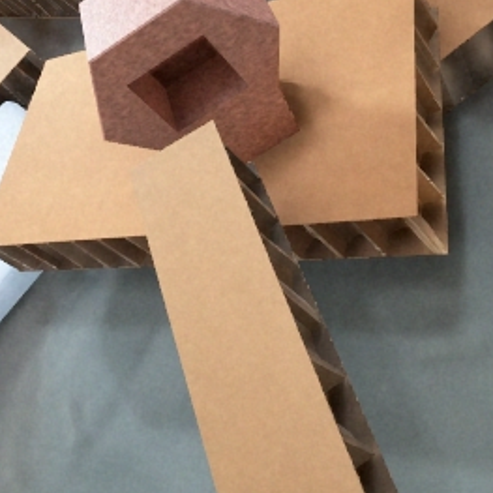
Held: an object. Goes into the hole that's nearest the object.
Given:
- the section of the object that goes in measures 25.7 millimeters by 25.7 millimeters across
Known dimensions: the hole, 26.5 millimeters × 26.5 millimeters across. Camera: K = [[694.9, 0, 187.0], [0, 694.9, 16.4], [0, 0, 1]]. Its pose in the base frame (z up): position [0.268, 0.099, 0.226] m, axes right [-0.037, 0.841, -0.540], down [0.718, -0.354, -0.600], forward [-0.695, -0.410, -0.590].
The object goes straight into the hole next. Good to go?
Not yet. Swing the object's rear end 2.7° left and 6.8° closer to the camera, pivoting on its leading end. Roll it 3.0° counterclockwise, as seen from its rear end. Shift the object 5.5 mm right and 5.2 mm closer to the camera. Then push it straight in.
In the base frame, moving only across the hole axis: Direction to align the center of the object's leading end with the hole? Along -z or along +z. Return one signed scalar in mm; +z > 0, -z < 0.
2.8
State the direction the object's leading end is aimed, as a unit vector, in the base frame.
[-0.95, -0.29, 0.13]
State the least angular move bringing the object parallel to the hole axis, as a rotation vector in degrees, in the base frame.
[2, -7, 0]
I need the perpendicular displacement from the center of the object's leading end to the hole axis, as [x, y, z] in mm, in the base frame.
[-2.1, 6.7, 2.8]
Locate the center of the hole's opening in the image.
(189, 86)
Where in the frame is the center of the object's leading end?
(193, 165)
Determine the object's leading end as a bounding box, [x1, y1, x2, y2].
[128, 119, 253, 205]
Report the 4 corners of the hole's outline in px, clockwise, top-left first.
(126, 85), (202, 34), (249, 86), (177, 132)
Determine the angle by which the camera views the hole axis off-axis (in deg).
43.7°
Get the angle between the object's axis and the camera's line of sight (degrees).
56.6°
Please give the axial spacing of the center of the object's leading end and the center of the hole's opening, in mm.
24.1 mm
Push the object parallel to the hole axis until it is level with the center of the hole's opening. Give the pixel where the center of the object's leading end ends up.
(175, 104)
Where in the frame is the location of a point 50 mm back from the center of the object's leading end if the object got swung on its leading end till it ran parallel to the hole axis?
(245, 343)
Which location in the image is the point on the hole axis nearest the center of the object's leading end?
(209, 146)
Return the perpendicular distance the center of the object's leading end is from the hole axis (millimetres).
7.6 mm
